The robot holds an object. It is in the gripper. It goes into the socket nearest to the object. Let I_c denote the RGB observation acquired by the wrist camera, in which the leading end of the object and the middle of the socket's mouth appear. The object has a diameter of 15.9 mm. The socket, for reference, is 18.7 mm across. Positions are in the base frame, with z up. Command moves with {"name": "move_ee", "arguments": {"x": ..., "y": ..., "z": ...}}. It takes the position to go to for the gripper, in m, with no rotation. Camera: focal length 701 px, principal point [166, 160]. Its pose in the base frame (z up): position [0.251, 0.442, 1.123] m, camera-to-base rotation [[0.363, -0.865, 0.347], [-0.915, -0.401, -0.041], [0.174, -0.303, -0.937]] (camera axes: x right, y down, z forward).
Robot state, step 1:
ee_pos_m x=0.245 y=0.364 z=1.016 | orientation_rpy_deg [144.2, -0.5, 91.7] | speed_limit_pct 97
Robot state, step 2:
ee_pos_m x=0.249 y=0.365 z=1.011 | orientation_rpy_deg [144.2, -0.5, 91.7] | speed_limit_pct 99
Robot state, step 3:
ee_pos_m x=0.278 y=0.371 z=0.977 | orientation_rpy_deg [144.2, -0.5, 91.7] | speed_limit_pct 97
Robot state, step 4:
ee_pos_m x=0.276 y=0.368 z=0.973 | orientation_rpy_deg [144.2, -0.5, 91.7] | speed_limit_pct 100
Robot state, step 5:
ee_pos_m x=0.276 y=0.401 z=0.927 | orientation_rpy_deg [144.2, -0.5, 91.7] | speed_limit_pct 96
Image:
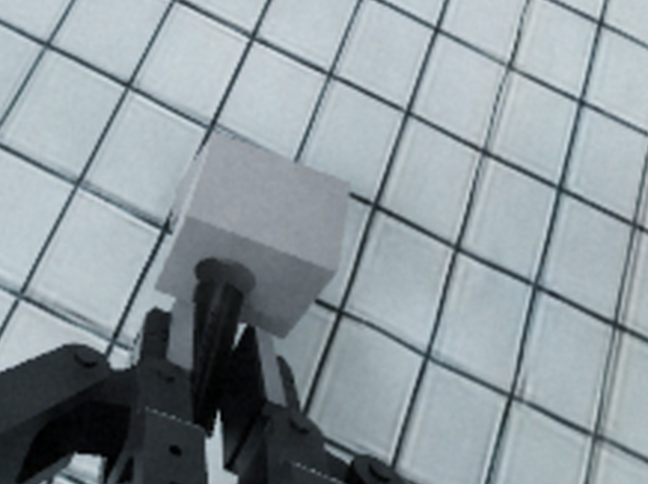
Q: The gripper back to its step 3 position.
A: {"name": "move_ee", "arguments": {"x": 0.278, "y": 0.371, "z": 0.977}}
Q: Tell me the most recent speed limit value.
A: 96%
